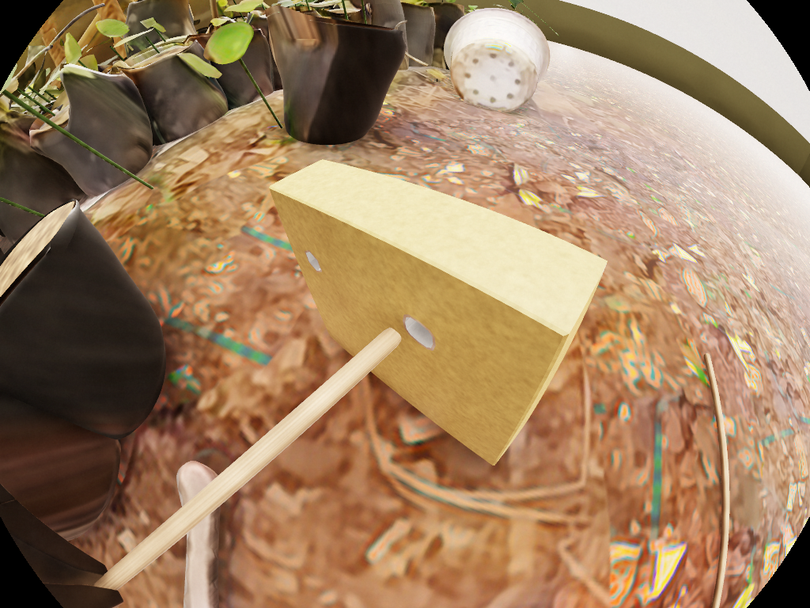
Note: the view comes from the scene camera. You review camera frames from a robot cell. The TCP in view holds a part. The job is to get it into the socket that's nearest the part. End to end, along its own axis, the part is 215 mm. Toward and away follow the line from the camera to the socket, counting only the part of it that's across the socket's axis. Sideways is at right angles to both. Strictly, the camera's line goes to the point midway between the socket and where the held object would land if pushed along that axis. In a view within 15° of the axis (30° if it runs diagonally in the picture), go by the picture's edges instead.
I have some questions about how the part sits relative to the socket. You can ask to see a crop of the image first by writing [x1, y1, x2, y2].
[330, 270, 460, 400]
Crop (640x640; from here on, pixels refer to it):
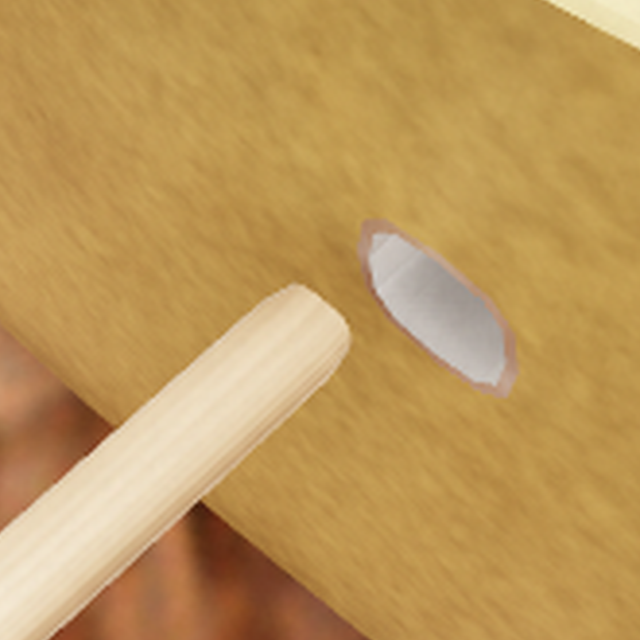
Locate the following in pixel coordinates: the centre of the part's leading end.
[321, 316]
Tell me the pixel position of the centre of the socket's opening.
[436, 309]
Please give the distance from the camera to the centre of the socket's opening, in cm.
8.2 cm
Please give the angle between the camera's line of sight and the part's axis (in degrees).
68
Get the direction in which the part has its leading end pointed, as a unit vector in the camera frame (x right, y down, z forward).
[0.67, -0.59, 0.45]
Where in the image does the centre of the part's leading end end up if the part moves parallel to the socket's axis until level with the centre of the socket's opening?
[369, 272]
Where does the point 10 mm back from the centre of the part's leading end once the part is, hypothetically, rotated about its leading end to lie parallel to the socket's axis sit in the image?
[186, 436]
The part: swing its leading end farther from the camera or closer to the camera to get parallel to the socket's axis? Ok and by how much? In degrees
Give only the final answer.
0°
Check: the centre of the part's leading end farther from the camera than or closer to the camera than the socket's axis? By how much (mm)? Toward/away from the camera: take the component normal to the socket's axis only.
3.1 mm farther
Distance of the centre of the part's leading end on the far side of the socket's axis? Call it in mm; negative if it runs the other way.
3.1
